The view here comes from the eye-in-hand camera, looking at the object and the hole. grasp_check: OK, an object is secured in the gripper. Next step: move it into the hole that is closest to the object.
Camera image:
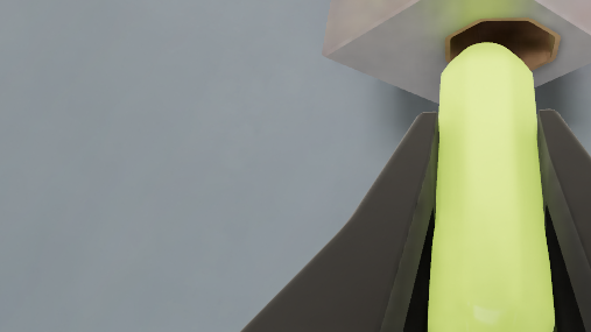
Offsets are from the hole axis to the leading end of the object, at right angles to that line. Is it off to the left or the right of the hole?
left
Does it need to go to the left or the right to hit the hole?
right
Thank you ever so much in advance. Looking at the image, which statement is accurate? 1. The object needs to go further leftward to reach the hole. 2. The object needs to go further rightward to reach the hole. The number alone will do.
2
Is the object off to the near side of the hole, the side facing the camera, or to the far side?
far
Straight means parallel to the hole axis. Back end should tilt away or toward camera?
away
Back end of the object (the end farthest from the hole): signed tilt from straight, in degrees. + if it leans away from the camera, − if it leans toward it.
-10°
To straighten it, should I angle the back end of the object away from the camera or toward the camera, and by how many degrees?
Away from the camera, 10 degrees
